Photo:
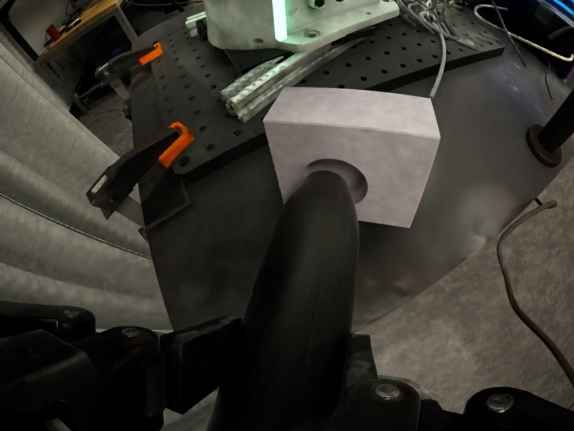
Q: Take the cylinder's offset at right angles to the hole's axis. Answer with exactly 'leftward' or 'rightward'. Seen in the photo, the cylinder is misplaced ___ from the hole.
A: leftward

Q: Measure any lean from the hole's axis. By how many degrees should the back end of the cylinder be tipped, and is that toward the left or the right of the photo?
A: 3°, toward the left.

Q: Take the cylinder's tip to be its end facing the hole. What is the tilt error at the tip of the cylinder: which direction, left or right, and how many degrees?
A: Left, 3°

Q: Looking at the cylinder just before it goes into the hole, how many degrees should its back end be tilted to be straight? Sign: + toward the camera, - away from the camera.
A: -8°

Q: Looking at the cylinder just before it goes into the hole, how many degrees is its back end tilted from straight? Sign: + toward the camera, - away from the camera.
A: +8°

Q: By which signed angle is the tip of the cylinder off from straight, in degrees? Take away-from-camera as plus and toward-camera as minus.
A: +8°
